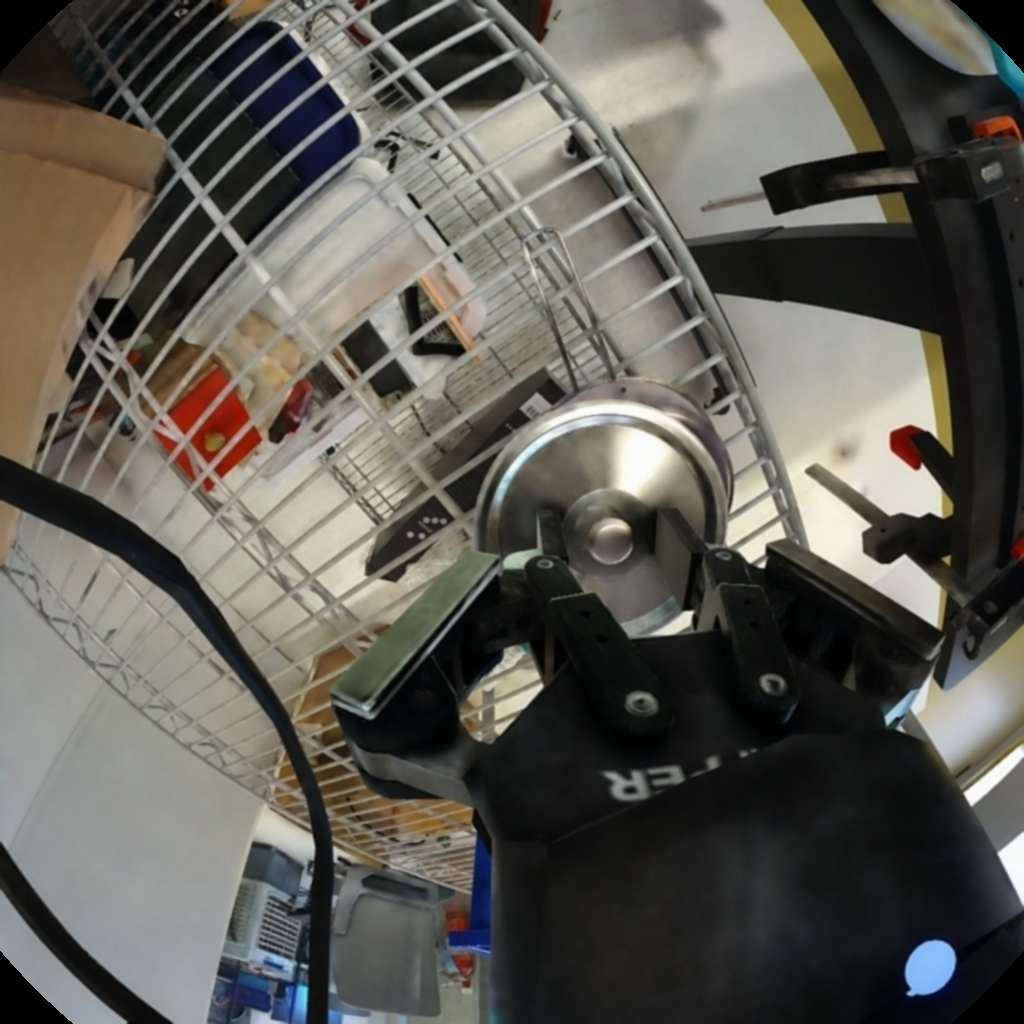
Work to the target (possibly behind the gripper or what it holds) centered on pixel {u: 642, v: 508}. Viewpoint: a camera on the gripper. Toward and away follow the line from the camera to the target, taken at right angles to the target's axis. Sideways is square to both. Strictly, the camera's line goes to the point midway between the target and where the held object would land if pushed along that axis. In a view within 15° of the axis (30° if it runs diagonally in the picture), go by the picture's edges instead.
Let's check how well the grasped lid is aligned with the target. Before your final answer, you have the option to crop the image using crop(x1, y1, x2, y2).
crop(390, 270, 900, 780)
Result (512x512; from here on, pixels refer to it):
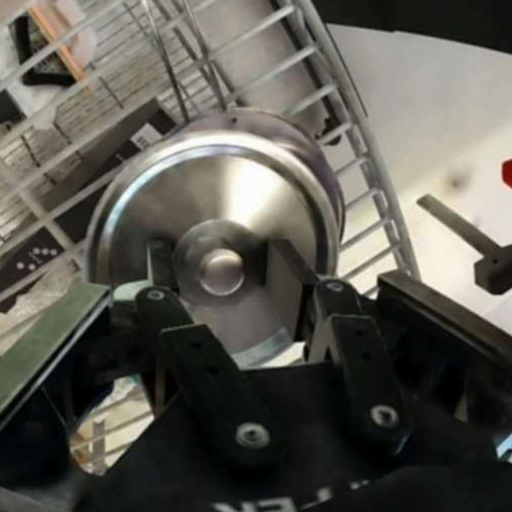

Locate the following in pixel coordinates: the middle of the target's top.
(253, 239)

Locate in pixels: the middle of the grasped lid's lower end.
(216, 262)

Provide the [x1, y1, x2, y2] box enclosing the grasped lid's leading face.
[104, 150, 320, 360]

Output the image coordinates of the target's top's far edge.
(284, 310)

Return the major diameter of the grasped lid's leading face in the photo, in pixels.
220

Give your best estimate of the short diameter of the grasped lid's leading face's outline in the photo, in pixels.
206

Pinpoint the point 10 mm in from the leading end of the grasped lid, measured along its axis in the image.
(221, 271)

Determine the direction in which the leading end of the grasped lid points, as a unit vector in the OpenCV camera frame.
[0.01, -0.27, 0.96]

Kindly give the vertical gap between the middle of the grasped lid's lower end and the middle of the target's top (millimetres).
13.0

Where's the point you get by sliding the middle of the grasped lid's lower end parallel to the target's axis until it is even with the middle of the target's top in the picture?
(209, 246)

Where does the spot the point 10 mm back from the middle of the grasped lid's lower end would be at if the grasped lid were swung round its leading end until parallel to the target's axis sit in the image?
(221, 276)

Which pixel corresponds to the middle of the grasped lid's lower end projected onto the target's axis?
(262, 255)

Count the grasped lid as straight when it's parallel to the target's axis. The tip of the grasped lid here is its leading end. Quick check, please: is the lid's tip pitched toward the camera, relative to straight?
No

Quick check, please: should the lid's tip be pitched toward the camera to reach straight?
Yes
